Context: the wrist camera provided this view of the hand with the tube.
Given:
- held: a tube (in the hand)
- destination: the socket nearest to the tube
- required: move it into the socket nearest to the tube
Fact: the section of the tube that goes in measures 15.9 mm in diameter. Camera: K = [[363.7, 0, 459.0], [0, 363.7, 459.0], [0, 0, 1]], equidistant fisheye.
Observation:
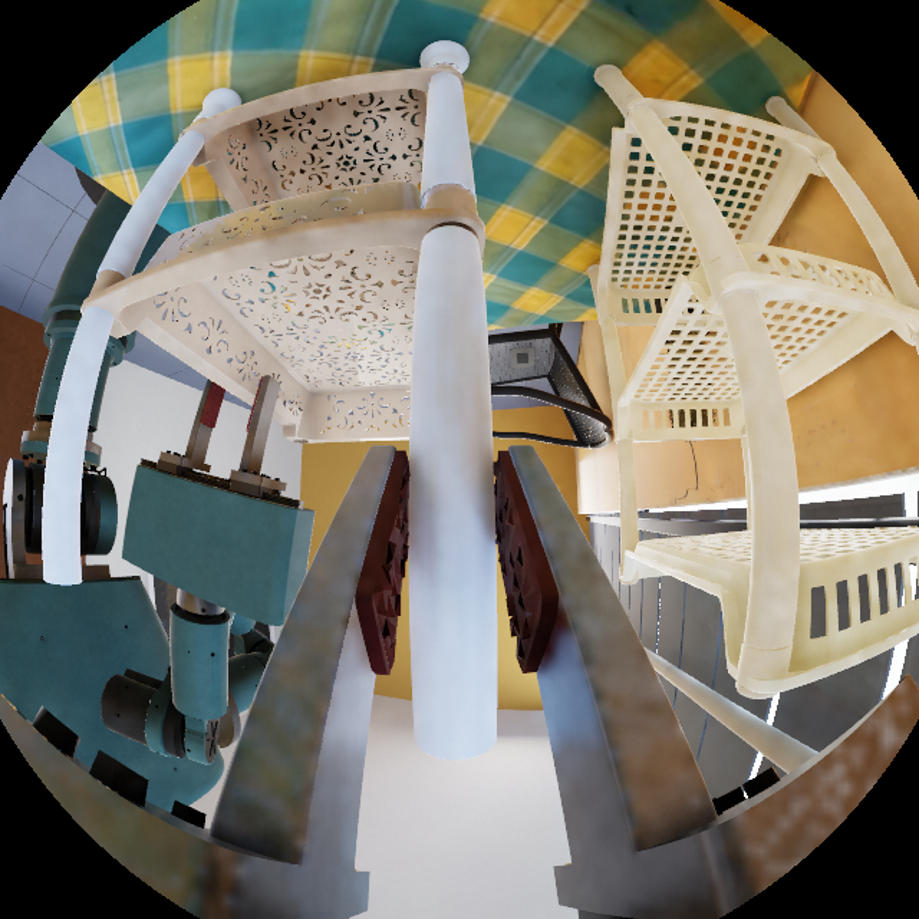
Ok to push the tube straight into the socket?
No. Move the tube 9 mm away from the camera. Then guide it straight in.

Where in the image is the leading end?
(450, 244)

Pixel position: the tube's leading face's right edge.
(478, 244)

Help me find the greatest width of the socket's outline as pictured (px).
54

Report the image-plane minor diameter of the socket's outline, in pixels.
36

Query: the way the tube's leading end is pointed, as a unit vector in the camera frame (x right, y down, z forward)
[-0.01, -0.98, 0.18]

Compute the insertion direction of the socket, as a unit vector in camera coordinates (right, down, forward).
[-0.02, -0.99, 0.17]

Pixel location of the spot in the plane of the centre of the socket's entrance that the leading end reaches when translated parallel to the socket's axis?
(449, 219)
